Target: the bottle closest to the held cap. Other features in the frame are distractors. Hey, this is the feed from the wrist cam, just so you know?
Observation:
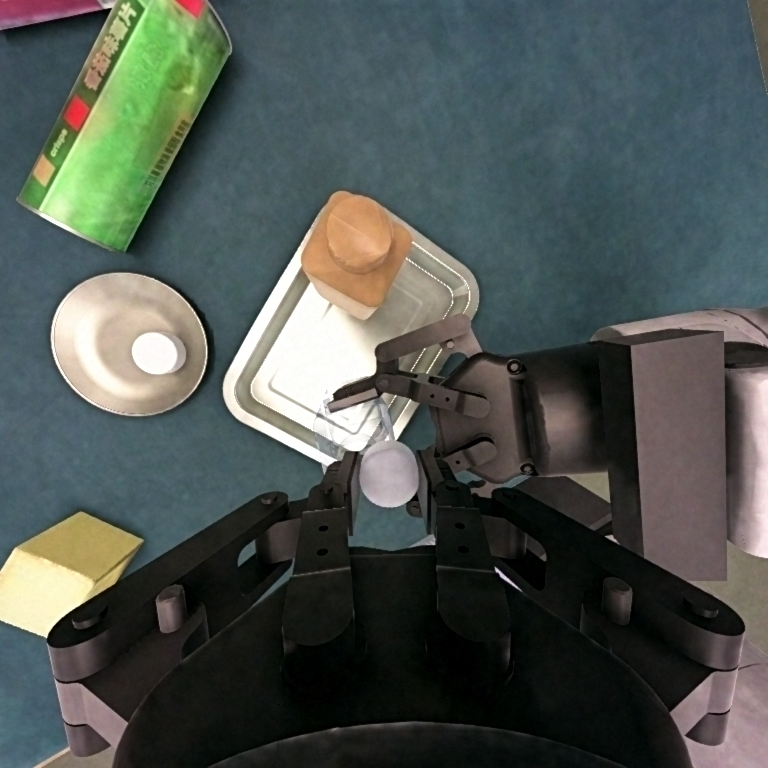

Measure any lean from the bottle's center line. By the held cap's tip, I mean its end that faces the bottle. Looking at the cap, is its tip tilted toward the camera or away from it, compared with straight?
away
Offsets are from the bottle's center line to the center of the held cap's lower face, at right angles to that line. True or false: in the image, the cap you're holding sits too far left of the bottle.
False
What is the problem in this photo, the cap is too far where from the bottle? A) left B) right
B
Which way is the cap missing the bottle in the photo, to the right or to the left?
It's missing it to the right.
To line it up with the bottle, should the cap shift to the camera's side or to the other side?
the camera's side
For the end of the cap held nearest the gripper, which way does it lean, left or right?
left
